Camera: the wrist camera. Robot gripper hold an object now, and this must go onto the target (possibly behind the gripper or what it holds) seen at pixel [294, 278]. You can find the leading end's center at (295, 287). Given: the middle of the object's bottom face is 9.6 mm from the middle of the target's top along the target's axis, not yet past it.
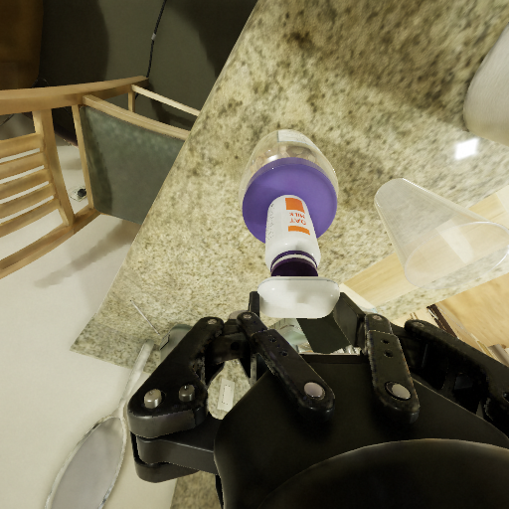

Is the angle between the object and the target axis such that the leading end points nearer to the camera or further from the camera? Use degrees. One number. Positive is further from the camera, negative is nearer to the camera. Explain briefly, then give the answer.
If it were straight, the object would be seen about 50° from end-on
It's seen about 58° from end-on
Its back end leans 58 - 50 = 8° further from the camera, so its leading end points nearer to the camera
Answer: -8
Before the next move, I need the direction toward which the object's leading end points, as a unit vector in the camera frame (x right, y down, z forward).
[0.03, -0.76, 0.65]
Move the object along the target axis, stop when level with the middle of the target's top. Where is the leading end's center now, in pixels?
(294, 278)
